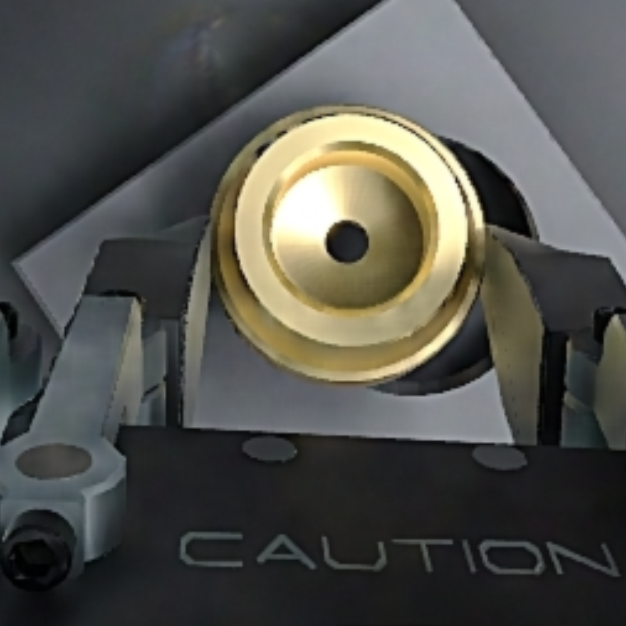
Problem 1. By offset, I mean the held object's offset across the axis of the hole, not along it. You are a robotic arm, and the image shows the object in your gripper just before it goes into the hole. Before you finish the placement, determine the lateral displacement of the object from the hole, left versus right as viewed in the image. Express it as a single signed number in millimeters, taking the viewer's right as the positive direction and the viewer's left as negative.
-10.3 mm
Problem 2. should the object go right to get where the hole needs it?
yes
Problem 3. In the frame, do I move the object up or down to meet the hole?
down
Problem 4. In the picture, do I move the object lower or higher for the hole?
Move it lower in the picture.
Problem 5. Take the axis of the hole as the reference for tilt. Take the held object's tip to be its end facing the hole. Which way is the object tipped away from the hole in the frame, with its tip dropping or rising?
dropping
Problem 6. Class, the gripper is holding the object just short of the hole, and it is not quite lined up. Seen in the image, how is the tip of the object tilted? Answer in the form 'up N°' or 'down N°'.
down 11°
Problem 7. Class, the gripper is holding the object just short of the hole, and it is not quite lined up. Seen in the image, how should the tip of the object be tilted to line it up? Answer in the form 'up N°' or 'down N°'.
up 11°
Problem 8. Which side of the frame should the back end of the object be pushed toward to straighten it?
Left
